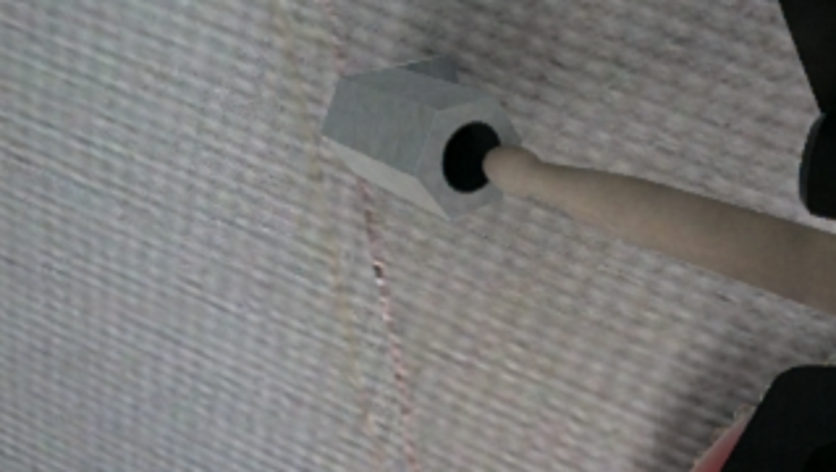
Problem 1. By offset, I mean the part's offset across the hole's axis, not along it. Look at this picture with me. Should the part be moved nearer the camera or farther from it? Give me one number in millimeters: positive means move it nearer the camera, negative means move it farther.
+5.5 mm
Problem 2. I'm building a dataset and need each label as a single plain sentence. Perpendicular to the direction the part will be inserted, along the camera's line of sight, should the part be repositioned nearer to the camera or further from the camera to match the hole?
It should be repositioned nearer to the camera.
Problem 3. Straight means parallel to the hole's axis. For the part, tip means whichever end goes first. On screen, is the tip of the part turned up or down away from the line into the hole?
down
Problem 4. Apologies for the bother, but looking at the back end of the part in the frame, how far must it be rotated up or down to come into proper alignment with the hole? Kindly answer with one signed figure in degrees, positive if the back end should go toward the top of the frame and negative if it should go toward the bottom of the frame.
-2°
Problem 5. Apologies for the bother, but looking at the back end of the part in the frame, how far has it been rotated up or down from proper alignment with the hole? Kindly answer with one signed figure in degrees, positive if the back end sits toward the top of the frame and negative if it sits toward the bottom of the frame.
+2°
